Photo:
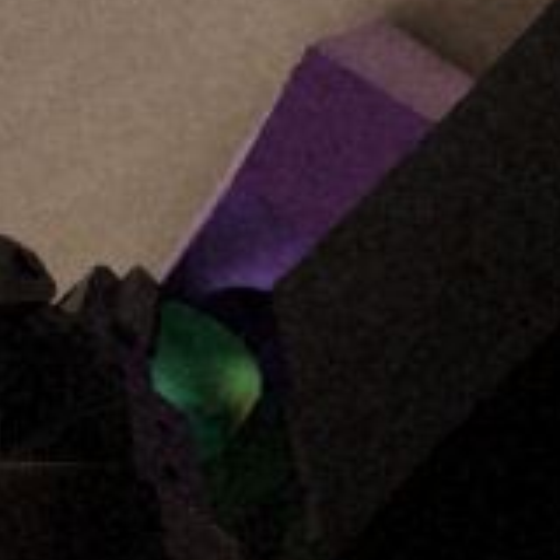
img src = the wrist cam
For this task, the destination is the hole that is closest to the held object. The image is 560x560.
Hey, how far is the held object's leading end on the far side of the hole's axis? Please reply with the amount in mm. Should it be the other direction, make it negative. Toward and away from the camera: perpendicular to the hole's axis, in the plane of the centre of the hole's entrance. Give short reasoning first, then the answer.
Leading end at (192, 352), hole at (274, 345)
Gap along the axis ≈ 4.8 mm
Pushed straight in, it lands at (202, 335)
Its miss has a component of 22.5 px farther from the camera
Scale that way ≈ 2.61 px/mm
Offset = 22.5 / 2.61 = 8.6 mm
=> +8.6
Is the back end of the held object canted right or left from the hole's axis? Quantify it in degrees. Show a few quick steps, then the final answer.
Leading end at (192, 352)
10 mm back along its center line: (168, 389)
If it were straight, that would be at (171, 391)
The difference has a component of 3.1 px left
At about 5.09 px/mm, that's 3.1 / 5.09 = 0.6 mm
Its back end leans asin(0.6 / 10) = 3° that way, so its leading end points right
=> 3° left
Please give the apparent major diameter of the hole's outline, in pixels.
174
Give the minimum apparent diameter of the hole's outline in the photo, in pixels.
93
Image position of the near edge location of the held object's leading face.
(210, 314)
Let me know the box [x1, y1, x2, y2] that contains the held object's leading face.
[125, 297, 263, 403]
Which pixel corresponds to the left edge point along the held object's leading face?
(126, 313)
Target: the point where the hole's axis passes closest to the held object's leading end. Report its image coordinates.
(264, 364)
